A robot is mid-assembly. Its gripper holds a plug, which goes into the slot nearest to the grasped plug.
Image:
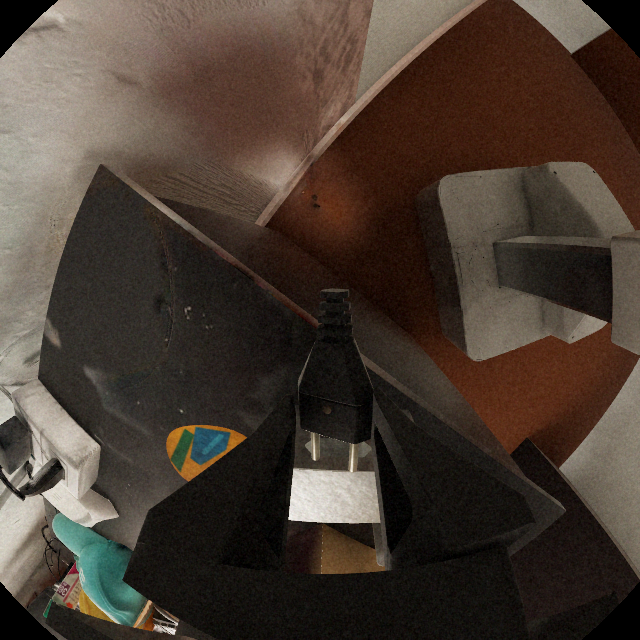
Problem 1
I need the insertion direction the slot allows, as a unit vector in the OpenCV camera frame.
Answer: [-0.05, 0.97, 0.25]

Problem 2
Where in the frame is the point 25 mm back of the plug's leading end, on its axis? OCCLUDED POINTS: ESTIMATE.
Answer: (334, 422)

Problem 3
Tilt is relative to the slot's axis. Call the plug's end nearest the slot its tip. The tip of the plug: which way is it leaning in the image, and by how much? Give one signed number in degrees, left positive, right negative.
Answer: -4°

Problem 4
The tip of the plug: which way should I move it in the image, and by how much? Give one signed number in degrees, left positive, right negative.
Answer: 4°

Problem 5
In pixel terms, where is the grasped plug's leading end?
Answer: (333, 465)

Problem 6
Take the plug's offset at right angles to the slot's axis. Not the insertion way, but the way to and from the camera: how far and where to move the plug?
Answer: 18.2 mm farther from the camera

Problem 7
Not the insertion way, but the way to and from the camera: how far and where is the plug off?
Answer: 18.2 mm too close to the camera

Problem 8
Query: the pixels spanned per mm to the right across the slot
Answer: 1.9

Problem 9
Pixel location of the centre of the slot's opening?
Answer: (338, 447)

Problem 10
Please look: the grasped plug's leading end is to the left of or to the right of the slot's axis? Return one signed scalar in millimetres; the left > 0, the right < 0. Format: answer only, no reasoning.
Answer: 1.2

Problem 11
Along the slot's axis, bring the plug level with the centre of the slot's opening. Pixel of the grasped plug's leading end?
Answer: (333, 470)

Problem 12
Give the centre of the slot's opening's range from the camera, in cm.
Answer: 15.4 cm
